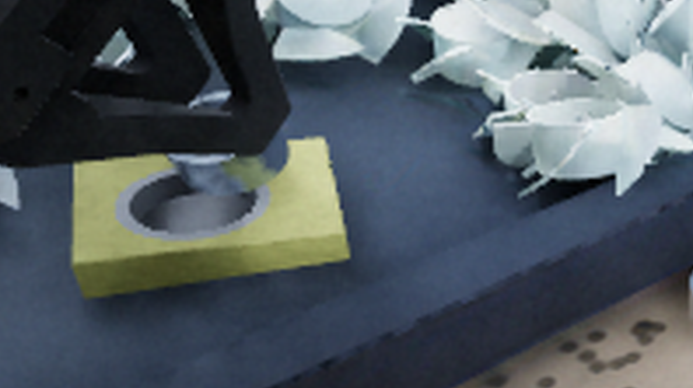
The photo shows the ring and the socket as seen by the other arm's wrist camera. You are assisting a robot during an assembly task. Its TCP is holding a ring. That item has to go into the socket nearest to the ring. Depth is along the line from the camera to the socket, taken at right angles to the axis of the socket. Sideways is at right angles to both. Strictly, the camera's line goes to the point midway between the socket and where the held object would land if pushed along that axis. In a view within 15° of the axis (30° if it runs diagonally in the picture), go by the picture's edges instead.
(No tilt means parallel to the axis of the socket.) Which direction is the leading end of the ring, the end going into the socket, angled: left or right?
right
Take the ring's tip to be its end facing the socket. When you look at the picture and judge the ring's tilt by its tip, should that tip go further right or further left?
The tip should go further left.
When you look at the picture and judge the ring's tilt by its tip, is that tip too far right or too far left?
The tip is too far right.
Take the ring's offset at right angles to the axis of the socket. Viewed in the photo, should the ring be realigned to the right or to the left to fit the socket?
Left
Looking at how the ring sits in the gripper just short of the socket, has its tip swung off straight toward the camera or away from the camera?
Its tip has swung 9° away from the camera.
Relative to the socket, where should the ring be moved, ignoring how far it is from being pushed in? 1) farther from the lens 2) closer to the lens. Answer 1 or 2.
2
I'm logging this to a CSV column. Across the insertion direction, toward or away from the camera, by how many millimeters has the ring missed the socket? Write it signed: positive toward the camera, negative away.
-6.2
